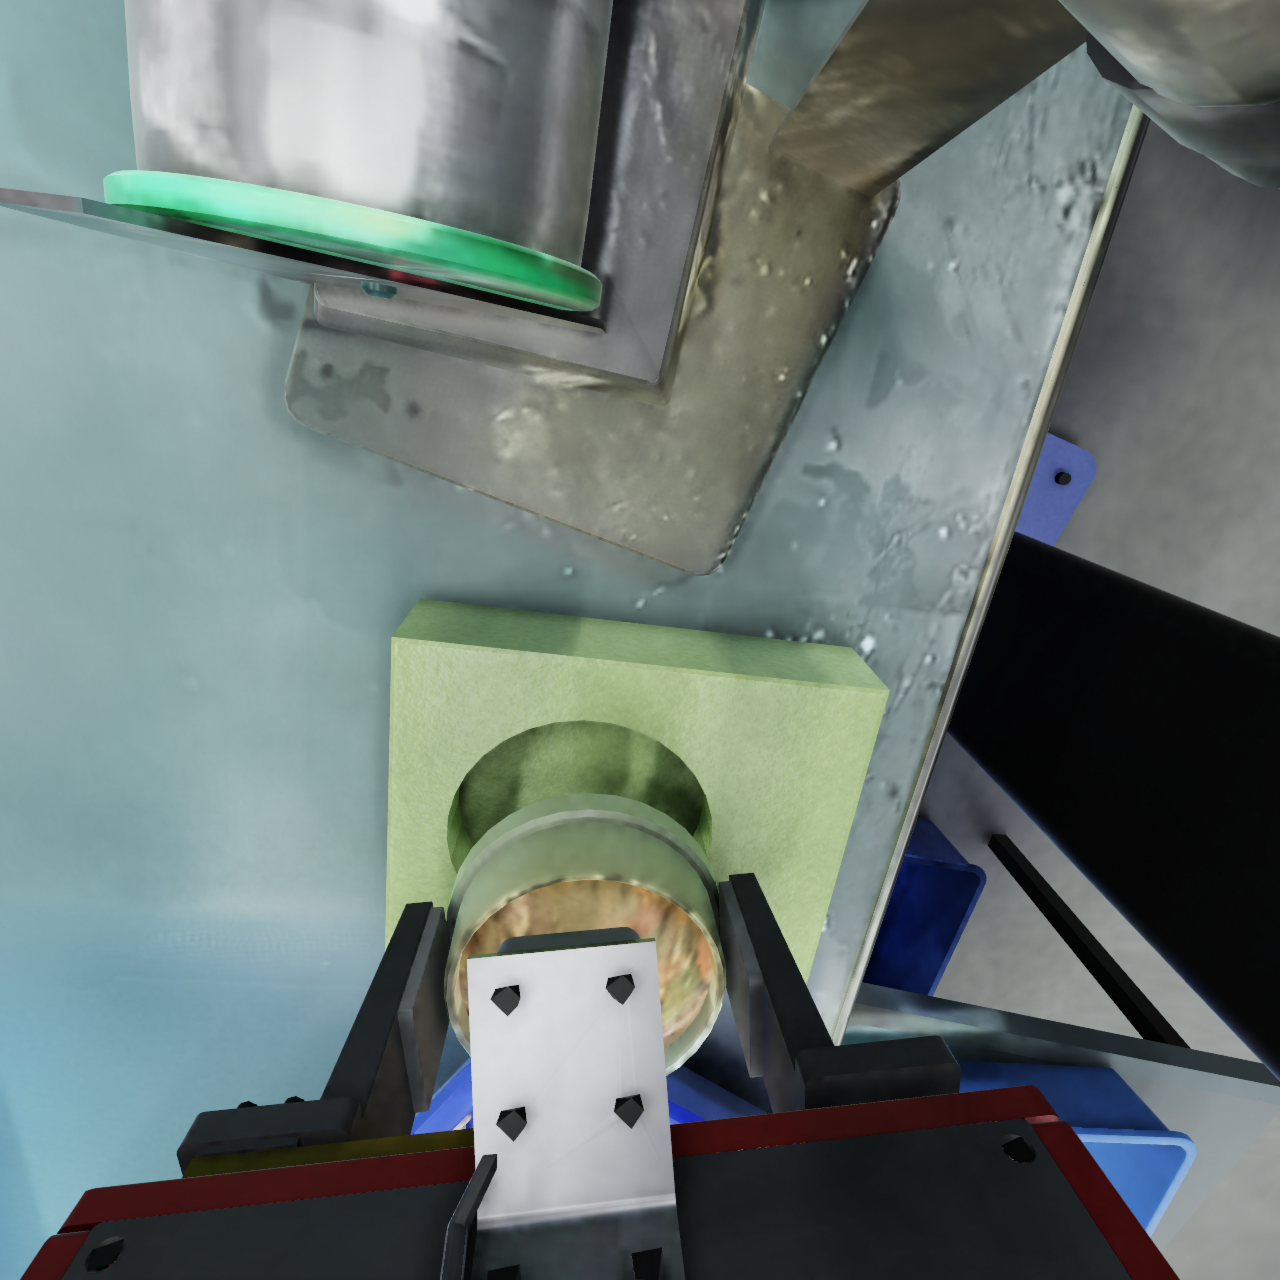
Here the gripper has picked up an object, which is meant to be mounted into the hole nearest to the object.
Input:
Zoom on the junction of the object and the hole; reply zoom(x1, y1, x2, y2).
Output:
zoom(380, 570, 970, 1160)
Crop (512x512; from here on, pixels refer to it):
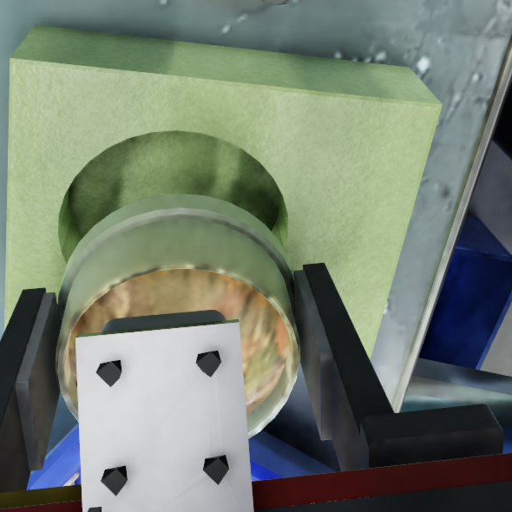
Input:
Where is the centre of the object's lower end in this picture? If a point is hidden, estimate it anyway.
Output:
(178, 294)
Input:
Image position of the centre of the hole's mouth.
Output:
(174, 233)
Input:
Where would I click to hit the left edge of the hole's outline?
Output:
(57, 232)
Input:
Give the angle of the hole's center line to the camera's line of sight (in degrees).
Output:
36
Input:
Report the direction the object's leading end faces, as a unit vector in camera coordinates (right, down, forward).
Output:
[-0.08, -0.30, 0.95]
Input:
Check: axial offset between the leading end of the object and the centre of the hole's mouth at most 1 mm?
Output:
no
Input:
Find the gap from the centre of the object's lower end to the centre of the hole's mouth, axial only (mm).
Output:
9.6
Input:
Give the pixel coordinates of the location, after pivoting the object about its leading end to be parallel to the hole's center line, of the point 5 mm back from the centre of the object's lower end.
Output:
(178, 305)
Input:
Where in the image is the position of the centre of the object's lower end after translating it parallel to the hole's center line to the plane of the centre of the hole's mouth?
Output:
(179, 274)
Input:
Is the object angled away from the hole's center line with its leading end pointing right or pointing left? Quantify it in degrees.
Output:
1° left
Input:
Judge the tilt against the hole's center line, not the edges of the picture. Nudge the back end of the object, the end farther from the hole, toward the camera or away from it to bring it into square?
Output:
Away from it
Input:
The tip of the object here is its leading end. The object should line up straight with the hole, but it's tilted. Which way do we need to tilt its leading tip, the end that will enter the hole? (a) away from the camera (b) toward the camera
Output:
b
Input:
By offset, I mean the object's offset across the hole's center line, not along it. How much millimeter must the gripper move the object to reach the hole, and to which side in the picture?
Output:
2.0 mm to the left
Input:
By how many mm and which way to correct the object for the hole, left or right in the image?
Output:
2.0 mm left
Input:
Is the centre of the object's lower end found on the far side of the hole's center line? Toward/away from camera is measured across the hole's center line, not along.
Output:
yes
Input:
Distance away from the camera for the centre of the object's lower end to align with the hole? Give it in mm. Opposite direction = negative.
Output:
-16.5
